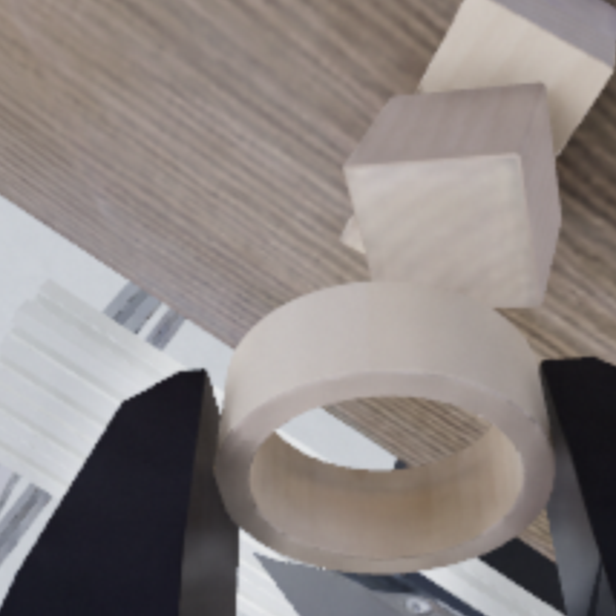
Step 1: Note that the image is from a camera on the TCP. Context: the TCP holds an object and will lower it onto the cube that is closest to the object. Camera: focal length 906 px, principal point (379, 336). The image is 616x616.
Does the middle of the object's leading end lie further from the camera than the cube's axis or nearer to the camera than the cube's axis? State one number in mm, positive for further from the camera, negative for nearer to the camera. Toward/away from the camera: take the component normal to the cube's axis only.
2.0

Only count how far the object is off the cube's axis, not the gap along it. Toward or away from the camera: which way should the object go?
Toward the camera

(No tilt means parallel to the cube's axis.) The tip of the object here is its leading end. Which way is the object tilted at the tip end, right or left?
Left

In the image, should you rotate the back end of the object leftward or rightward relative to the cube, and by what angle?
Leftward, 18°

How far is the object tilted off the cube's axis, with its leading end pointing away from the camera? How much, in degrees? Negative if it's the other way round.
-3
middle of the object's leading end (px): (383, 395)
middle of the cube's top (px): (443, 239)
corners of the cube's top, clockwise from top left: (340, 166), (523, 152), (541, 310), (375, 313)
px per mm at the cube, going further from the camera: 5.2
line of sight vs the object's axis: 48 degrees
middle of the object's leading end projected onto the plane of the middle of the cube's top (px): (442, 250)
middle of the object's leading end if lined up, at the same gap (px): (383, 383)
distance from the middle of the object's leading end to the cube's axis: 2.1 mm
